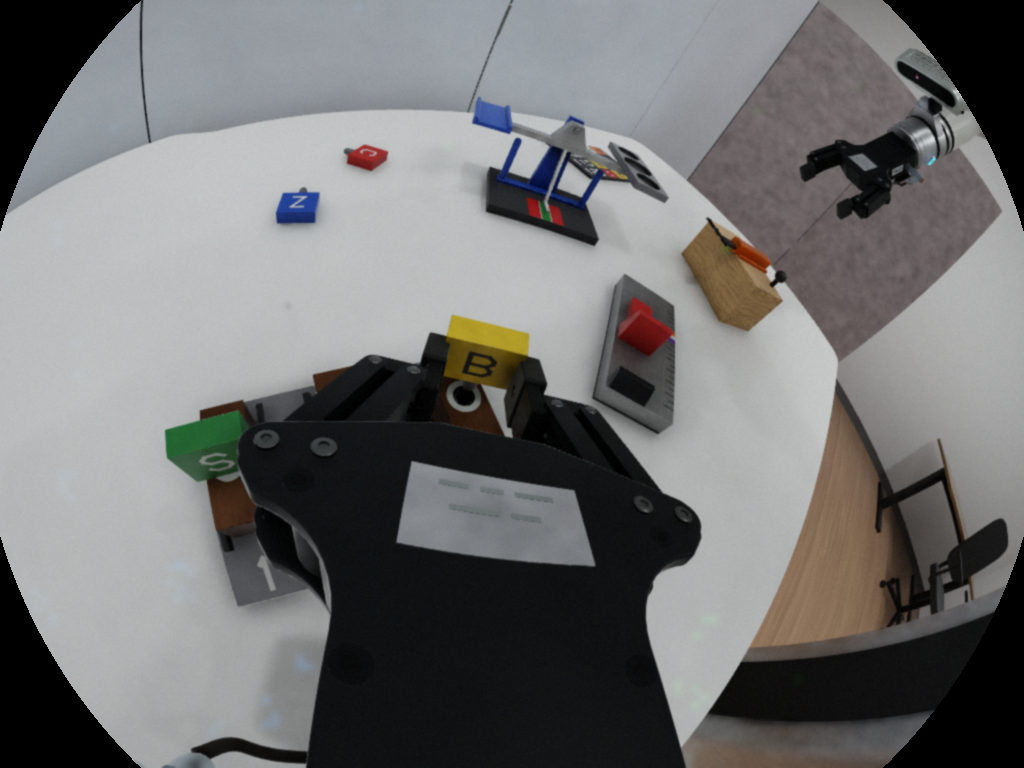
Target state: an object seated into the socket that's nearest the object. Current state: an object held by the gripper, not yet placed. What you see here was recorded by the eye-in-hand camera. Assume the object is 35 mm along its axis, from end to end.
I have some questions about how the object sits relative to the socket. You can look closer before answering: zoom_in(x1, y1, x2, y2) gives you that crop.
zoom_in(420, 330, 520, 430)
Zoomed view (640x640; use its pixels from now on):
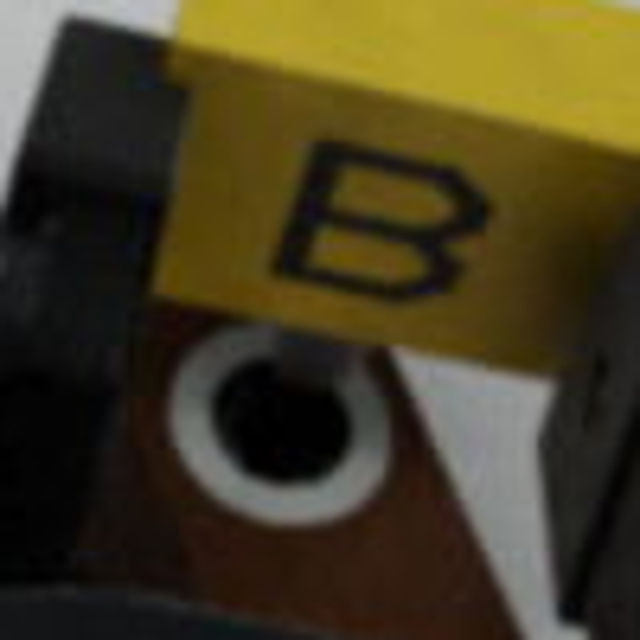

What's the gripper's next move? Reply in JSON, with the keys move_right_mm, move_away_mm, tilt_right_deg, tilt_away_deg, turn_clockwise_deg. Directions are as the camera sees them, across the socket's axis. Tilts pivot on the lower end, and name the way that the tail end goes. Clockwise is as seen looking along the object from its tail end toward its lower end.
{"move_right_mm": 0.2, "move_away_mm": -3.6, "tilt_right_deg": 3, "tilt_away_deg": 4, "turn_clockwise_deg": 0}

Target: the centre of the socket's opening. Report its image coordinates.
(282, 422)

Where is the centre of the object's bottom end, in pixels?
(310, 360)

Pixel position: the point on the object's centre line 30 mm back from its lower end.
(423, 85)

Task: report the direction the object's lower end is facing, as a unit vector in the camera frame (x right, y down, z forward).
[-0.29, 0.47, 0.83]

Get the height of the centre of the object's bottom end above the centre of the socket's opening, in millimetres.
2.1 mm

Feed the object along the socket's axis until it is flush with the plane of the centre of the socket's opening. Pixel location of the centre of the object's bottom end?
(302, 377)
